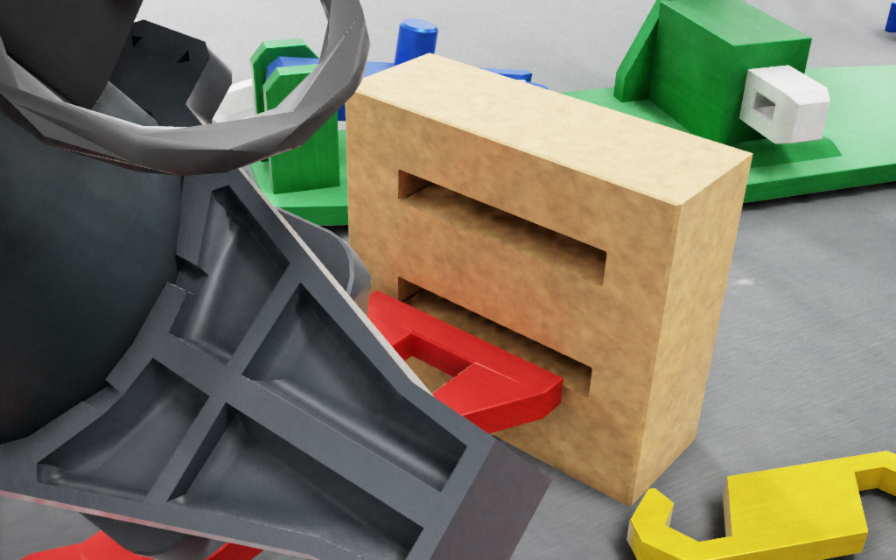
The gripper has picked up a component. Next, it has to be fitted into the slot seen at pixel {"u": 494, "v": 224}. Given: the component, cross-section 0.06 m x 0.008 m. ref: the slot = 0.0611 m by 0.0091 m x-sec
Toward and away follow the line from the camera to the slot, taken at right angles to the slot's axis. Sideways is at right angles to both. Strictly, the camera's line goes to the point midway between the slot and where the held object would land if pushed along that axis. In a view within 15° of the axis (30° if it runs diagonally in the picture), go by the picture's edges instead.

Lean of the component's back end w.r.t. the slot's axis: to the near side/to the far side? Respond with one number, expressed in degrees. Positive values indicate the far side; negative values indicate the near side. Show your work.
If it were straight, the component would be seen about 50° from end-on
It's seen about 49° from end-on
Its back end leans 50 - 49 = 1° to the near side, so its leading end points to the far side
So: -1
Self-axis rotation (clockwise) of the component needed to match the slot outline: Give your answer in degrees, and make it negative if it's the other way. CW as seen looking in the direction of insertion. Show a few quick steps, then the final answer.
Across its leading end, its midline runs from [377, 301] to [562, 390]
Matched to the slot, that would run from [377, 300] to [562, 391]
So it's rolled about 1° counterclockwise
So: +1
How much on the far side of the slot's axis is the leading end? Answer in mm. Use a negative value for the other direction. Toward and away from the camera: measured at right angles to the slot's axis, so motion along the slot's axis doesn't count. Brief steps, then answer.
Leading end at [464, 343], slot at [494, 224]
Gap along the axis ≈ 3.4 mm
Pushed straight in, it lands at [472, 337]
Its miss has a component of 79.9 px to the far side
Scale that way ≈ 2.78 px/mm
Offset = 79.9 / 2.78 = 28.7 mm
So: +28.7
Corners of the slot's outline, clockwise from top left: [398, 168], [607, 251], [602, 287], [398, 201]
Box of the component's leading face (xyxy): [377, 289, 564, 403]
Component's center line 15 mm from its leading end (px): [426, 370]
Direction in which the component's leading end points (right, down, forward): [0.63, -0.39, 0.67]
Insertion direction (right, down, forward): [0.63, -0.39, 0.66]
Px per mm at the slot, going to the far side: 3.0
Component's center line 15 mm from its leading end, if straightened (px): [426, 370]
